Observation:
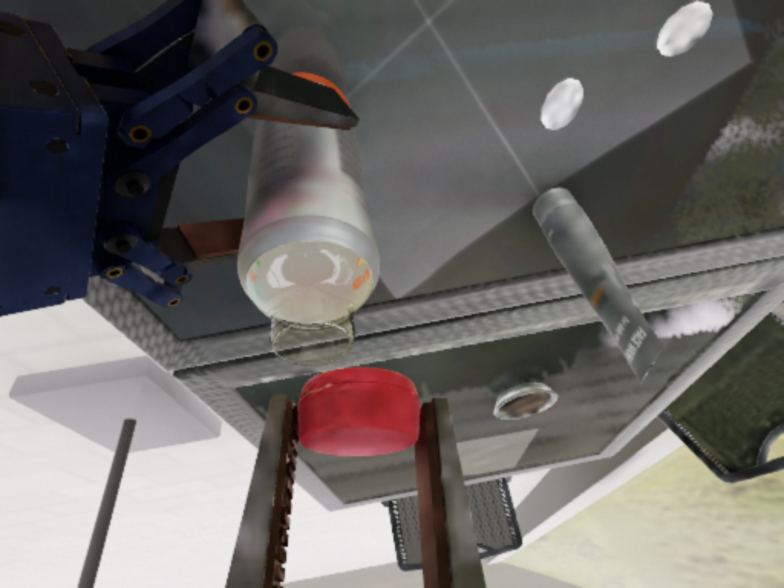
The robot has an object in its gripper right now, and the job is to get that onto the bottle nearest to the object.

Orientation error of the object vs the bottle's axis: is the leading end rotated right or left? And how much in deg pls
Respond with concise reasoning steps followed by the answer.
Leading end at (359, 388)
10 mm back along its center line: (359, 418)
If it were straight, that would be at (363, 416)
The difference has a component of 3.6 px left
At about 3.14 px/mm, that's 3.6 / 3.14 = 1.1 mm
Its rear end leans asin(1.1 / 10) = 6° that way, so its leading end points right
Answer: right, 6 degrees
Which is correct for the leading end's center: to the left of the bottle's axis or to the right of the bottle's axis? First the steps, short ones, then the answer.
Leading end at (359, 388), bottle at (313, 345)
Gap along the axis ≈ 21.3 mm
Pushed straight on, it lands at (354, 335)
Its miss has a component of 41.0 px right
Scale that way ≈ 2.74 px/mm
Offset = 41.0 / 2.74 = 15.0 mm
Answer: right
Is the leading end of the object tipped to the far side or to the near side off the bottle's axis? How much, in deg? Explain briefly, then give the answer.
If it were straight, the object would be seen about 64° from end-on
It's seen about 69° from end-on
Its rear end leans 69 - 64 = 5° to the far side, so its leading end points to the near side
Answer: near side, 5 degrees
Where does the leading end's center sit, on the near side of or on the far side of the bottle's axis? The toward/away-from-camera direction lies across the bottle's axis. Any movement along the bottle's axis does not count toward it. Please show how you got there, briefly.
Leading end at (359, 388), bottle at (313, 345)
Gap along the axis ≈ 21.3 mm
Pushed straight on, it lands at (354, 335)
Its miss has a component of 5.9 px to the near side
Scale that way ≈ 1.49 px/mm
Offset = 5.9 / 1.49 = 4.0 mm
Answer: near side
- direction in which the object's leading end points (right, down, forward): [-0.03, -0.82, 0.57]
